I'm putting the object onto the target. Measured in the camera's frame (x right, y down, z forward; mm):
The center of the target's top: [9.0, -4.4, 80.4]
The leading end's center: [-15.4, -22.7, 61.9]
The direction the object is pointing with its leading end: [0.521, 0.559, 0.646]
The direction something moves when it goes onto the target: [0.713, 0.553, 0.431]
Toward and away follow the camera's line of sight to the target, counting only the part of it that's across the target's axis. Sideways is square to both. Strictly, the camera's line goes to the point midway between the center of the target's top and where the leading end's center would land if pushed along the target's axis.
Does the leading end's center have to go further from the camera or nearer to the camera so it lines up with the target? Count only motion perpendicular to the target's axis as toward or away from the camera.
Further
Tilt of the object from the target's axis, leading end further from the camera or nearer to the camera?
Further
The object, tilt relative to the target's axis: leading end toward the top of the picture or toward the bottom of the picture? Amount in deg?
Down, 9 degrees
